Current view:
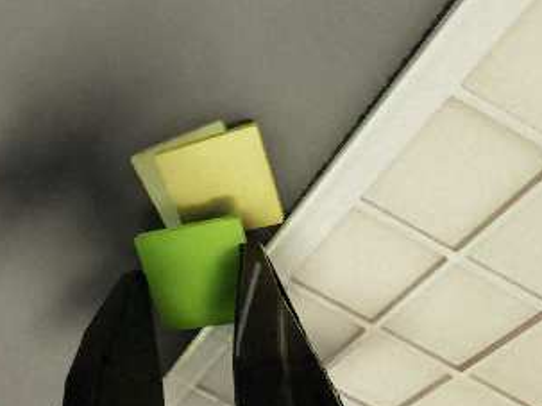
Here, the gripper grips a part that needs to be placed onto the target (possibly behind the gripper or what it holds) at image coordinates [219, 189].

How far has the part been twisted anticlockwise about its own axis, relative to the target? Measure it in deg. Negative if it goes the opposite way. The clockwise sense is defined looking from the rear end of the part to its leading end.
-1.5
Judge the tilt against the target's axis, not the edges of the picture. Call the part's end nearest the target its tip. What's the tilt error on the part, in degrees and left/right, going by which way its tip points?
5.4° right
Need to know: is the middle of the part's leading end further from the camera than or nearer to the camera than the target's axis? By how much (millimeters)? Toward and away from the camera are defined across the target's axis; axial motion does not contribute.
further, 17.4 mm
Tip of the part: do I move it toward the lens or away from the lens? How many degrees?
Toward the lens, 10.9°
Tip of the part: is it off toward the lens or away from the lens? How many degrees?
Away from the lens, 10.9°
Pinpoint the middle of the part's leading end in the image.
(200, 273)
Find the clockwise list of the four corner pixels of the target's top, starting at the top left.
(152, 155), (256, 124), (284, 223), (188, 242)
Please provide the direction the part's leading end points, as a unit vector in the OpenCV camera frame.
[0.27, -0.31, 0.91]
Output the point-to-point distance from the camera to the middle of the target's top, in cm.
10.4 cm
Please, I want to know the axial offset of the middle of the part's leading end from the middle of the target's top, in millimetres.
13.1 mm
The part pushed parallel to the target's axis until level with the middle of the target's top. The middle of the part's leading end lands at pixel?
(209, 245)
